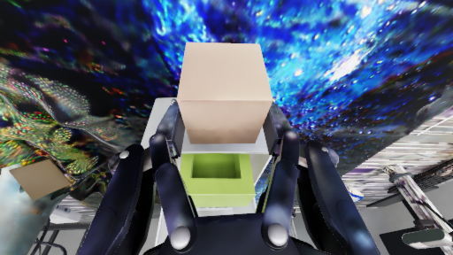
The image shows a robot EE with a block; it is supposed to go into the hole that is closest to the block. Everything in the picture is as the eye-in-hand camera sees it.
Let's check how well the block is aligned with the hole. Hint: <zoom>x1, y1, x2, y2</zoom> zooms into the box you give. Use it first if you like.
<zoom>60, 0, 280, 220</zoom>
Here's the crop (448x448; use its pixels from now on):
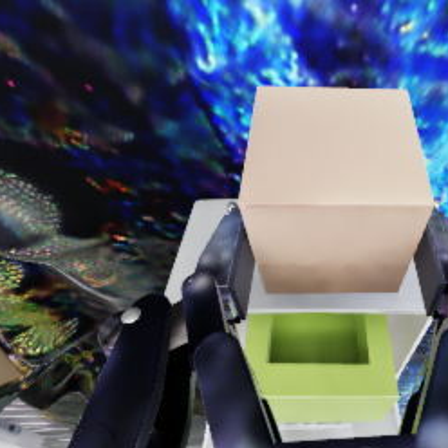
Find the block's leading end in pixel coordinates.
(331, 238)
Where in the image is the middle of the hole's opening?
(318, 317)
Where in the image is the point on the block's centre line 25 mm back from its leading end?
(332, 204)
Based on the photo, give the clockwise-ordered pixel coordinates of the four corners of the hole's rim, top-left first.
(273, 277), (360, 281), (369, 364), (265, 363)
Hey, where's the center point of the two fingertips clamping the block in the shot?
(333, 207)
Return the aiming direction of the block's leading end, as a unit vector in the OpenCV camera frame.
[-0.05, 0.53, 0.84]
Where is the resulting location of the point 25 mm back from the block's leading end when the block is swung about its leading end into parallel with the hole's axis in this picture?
(337, 198)
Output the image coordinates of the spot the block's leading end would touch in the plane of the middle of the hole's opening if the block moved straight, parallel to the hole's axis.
(318, 317)
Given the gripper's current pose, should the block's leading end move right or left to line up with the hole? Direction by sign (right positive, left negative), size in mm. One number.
+0.3
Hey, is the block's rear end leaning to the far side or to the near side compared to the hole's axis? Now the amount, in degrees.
9 degrees to the near side
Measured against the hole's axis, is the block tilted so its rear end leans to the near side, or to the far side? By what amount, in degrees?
9 degrees to the near side
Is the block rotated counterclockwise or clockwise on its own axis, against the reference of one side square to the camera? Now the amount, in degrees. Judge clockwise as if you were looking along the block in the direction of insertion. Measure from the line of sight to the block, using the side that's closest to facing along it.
3 degrees counterclockwise
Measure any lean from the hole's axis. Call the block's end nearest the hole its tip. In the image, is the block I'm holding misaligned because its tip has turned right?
Yes
